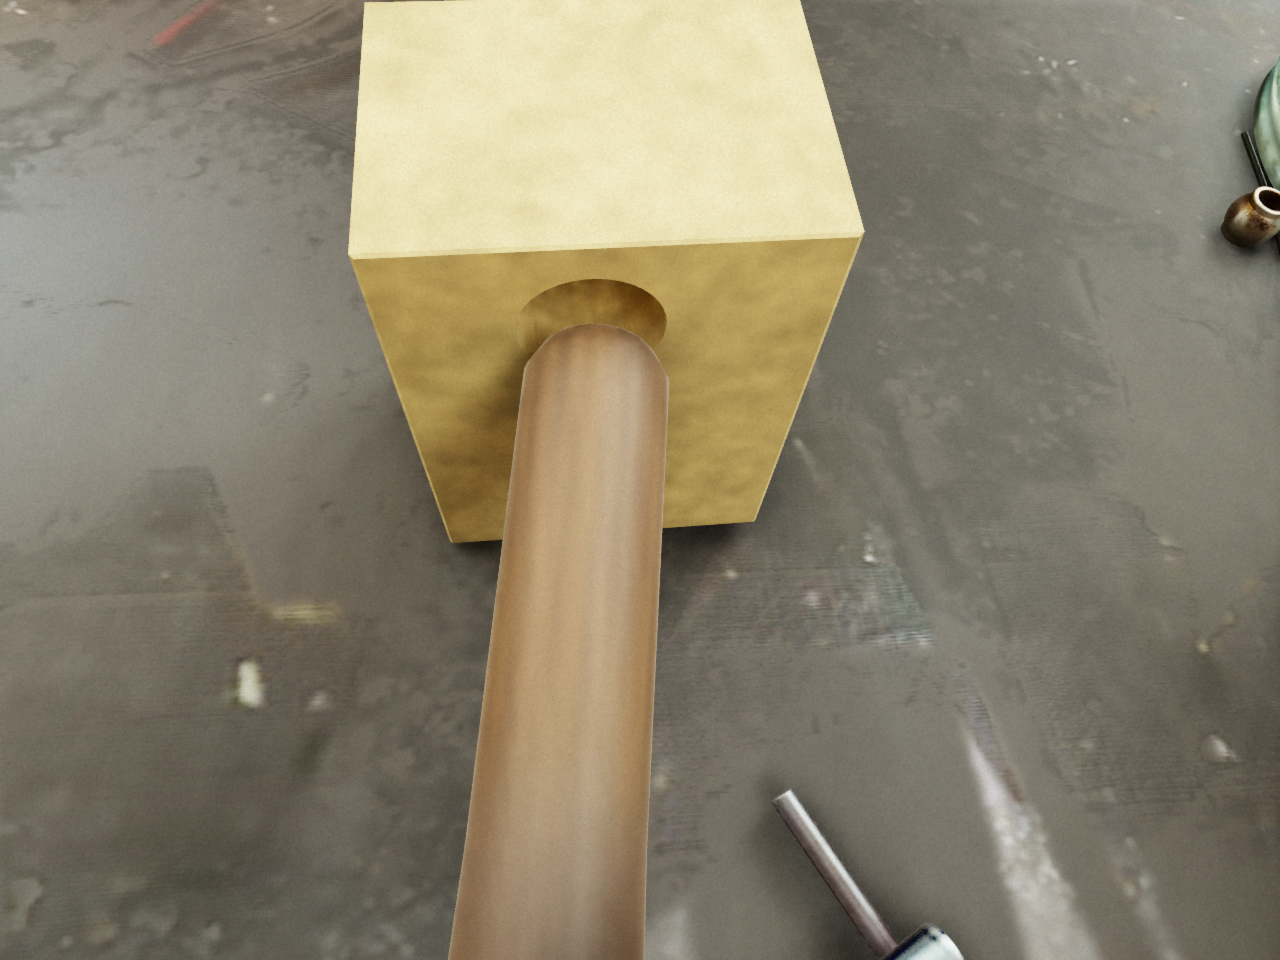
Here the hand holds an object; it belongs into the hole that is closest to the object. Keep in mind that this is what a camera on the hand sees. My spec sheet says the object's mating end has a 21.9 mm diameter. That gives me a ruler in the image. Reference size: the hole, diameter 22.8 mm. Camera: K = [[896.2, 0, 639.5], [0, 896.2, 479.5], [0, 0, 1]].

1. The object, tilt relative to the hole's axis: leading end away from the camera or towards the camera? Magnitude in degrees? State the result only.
Away, 1 degree
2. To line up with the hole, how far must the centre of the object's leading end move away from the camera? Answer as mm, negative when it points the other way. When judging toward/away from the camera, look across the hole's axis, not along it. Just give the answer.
-4.2
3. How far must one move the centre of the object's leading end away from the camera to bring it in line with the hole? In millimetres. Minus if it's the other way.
-4.2
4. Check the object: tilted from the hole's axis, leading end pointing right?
Yes
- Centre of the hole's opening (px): (591, 329)
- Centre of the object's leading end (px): (598, 356)
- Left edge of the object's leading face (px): (538, 354)
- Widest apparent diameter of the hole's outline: 152 px
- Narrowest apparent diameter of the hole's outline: 93 px
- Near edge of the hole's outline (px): (586, 279)
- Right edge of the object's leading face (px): (658, 358)
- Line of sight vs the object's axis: 54 degrees
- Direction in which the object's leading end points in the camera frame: [0.05, -0.88, 0.48]
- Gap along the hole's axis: 2.1 mm
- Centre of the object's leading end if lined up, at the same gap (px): (592, 340)
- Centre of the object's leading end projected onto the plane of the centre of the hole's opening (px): (597, 345)
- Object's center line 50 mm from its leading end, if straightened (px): (628, 677)
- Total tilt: 9 degrees
